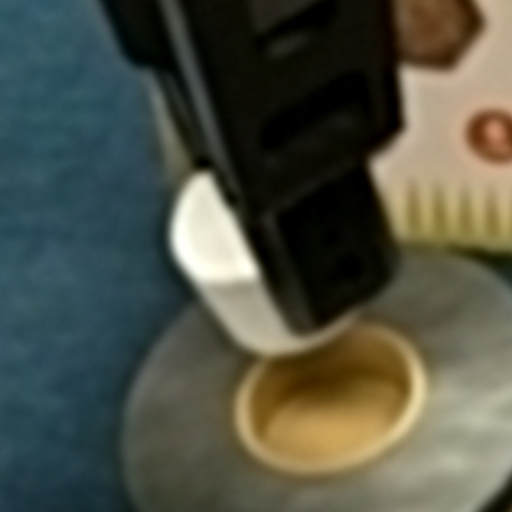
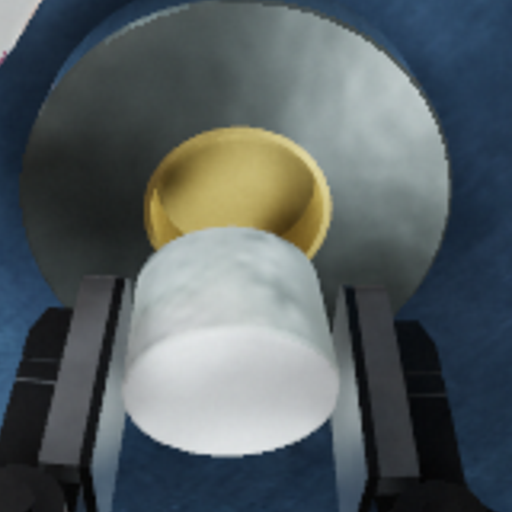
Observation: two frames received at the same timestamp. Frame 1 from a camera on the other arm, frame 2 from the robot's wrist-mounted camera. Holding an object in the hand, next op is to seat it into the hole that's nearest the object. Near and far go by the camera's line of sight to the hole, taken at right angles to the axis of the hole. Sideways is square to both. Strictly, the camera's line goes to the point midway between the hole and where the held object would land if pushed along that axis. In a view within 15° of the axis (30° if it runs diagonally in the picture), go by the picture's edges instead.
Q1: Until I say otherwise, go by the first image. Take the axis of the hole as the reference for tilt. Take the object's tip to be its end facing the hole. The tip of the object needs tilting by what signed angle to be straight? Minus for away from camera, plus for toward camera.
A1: +5°
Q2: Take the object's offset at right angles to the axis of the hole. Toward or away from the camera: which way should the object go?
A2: Toward the camera
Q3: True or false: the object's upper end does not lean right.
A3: true
